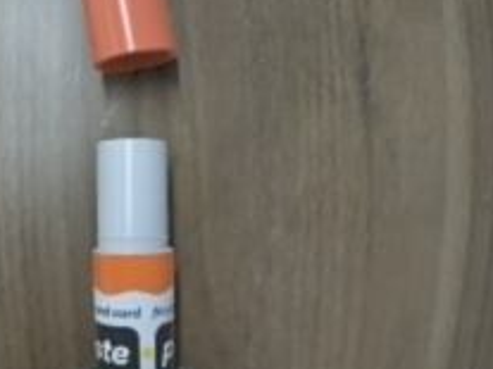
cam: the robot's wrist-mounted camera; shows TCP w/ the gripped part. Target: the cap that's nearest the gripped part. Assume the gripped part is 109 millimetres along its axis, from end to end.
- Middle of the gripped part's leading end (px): (131, 143)
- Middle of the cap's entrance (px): (135, 61)
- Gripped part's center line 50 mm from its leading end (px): (134, 310)
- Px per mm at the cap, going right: 3.4
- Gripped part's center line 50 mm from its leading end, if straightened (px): (161, 304)
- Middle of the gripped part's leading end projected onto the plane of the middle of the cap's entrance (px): (117, 64)
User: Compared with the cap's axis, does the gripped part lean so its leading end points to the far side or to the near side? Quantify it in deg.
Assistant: Far side, 4°
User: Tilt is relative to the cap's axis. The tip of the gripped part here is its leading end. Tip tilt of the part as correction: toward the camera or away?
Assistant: As correction, the tip should be tilted 4° toward the camera.
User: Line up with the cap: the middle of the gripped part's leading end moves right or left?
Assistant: Right
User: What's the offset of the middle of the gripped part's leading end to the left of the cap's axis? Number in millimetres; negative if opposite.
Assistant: 5.3
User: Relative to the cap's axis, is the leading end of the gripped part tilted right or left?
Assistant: Right
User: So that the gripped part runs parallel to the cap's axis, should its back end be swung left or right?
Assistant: Right
